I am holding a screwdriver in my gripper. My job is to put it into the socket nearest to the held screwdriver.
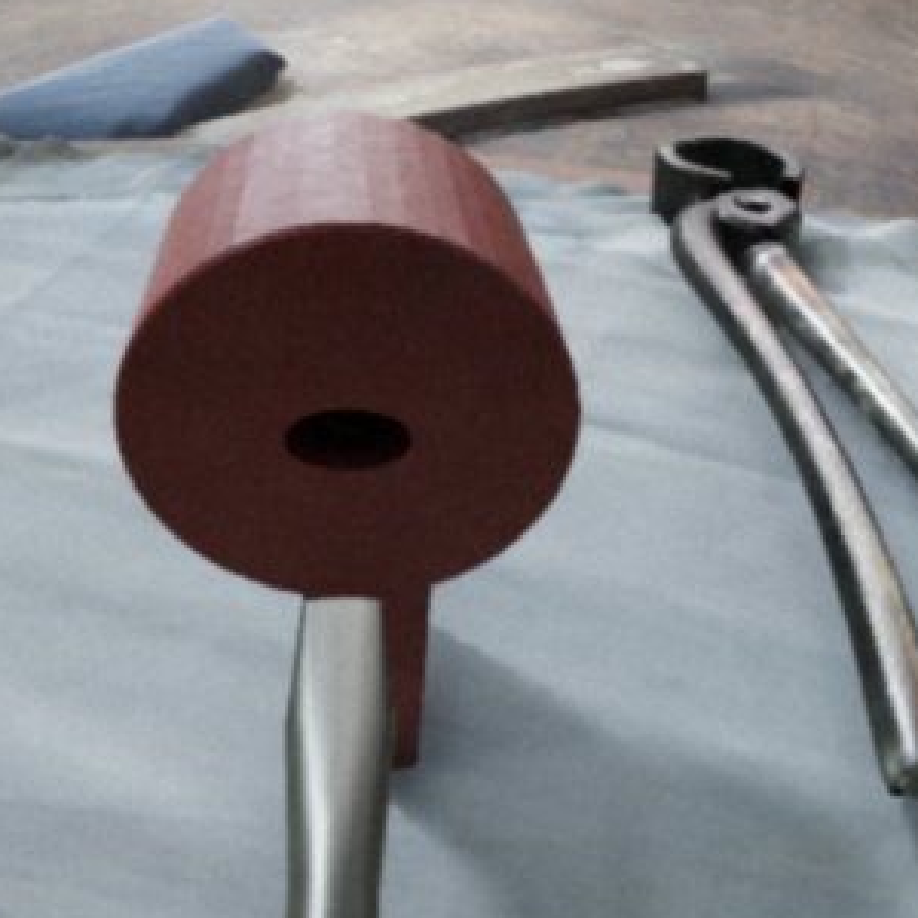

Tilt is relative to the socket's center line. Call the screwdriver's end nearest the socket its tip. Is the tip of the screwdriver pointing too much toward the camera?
Yes

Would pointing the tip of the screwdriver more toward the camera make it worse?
Yes

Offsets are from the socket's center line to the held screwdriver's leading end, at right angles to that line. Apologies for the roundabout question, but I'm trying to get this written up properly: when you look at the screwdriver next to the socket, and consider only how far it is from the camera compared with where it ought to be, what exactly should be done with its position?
Move it closer to the camera

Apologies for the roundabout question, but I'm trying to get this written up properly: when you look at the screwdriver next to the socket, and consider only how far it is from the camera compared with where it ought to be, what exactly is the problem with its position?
It's too far from the camera

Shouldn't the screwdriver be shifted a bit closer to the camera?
Yes
